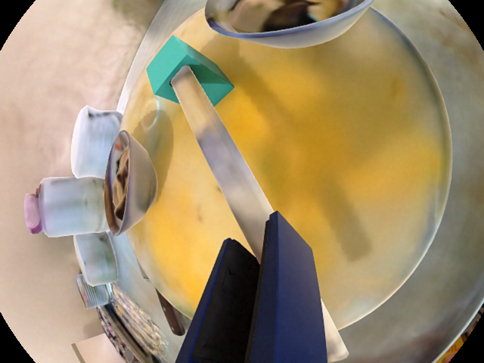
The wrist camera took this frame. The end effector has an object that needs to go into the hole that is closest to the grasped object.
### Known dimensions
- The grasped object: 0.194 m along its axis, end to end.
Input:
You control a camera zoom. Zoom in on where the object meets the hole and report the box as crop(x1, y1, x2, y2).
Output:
crop(140, 50, 240, 150)
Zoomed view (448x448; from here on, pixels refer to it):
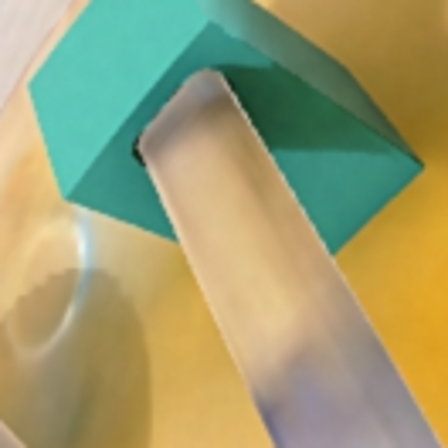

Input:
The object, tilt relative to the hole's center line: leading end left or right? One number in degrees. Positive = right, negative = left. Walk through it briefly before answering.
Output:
Leading end at (180, 113)
50 mm back along its center line: (294, 330)
If it were straight, that would be at (295, 327)
The difference has a component of 2.8 px left
At about 8.25 px/mm, that's 2.8 / 8.25 = 0.3 mm
Its rear end leans asin(0.3 / 50) = 0° that way
Answer: 0

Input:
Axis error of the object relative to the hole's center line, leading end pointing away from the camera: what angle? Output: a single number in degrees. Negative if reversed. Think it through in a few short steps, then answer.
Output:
If it were straight, the object would be seen about 36° from end-on
It's seen about 37° from end-on
Its rear end leans 37 - 36 = 1° away from the camera, so its leading end points toward the camera
Answer: -1

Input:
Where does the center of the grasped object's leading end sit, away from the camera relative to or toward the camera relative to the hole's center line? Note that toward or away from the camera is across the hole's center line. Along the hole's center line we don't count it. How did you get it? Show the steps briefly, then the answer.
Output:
Leading end at (180, 113), hole at (181, 119)
Gap along the axis ≈ 1.9 mm
Pushed straight in, it lands at (177, 107)
Its miss has a component of 12.5 px toward the camera
Scale that way ≈ 4.78 px/mm
Offset = 12.5 / 4.78 = 2.6 mm
Answer: toward

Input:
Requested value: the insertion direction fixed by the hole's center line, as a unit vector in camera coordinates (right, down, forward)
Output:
[-0.46, -0.84, 0.28]

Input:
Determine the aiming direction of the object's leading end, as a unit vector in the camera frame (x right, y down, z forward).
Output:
[-0.46, -0.84, 0.28]

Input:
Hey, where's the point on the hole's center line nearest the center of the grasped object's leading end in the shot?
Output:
(185, 125)
